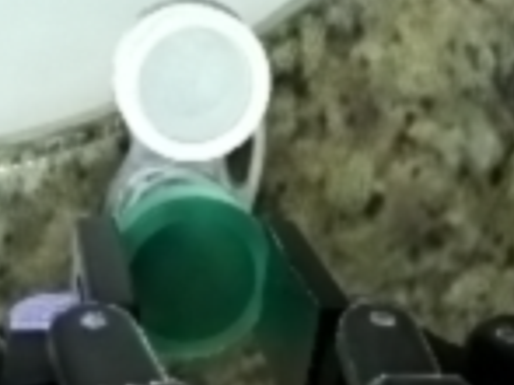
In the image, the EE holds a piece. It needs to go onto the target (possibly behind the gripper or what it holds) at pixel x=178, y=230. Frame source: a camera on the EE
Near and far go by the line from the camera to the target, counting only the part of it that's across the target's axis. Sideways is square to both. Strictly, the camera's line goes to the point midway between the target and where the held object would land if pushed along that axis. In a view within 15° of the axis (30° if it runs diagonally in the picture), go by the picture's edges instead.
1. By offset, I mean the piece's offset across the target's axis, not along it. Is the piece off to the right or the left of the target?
It's off to the left.

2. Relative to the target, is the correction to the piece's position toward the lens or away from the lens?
Away from the lens

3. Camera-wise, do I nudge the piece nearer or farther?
farther
